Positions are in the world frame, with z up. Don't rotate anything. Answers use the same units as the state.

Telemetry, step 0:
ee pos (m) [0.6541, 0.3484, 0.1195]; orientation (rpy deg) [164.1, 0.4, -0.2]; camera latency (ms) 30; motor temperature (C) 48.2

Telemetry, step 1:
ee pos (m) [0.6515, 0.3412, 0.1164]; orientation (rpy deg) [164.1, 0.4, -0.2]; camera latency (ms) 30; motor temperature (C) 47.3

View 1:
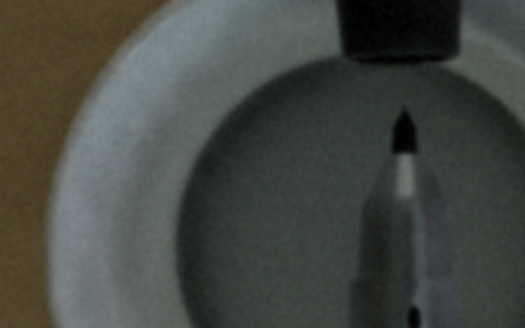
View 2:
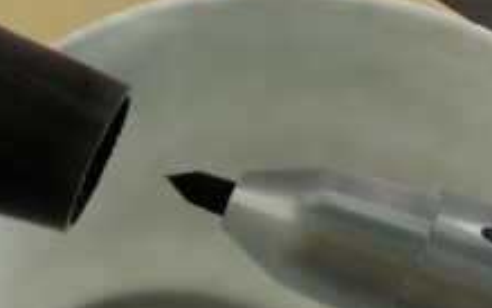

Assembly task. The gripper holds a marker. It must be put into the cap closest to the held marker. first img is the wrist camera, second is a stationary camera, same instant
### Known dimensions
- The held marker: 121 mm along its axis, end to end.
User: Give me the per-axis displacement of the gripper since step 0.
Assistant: [-0.0026, -0.0072, -0.0031]

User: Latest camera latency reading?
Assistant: 30 ms

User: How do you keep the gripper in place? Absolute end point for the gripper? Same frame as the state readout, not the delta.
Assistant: [0.6515, 0.3412, 0.1164]
